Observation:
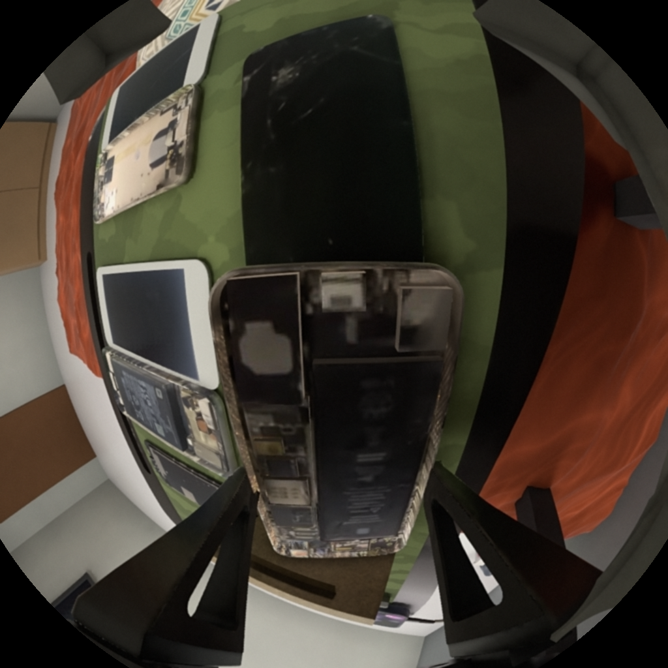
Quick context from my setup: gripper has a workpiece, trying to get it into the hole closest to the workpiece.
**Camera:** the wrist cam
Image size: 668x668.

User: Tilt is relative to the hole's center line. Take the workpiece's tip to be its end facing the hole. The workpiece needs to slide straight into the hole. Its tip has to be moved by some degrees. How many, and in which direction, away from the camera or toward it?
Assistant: 2 degrees, toward the camera.

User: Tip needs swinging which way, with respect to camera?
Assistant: Toward the camera.

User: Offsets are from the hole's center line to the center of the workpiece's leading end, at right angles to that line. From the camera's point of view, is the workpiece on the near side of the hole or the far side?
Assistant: The far side.

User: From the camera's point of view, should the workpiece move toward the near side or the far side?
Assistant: Toward the near side.

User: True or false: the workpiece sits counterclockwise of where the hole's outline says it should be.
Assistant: True.

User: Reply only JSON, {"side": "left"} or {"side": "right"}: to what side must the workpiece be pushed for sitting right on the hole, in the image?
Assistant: {"side": "left"}

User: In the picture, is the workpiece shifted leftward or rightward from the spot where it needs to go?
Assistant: It's shifted rightward.
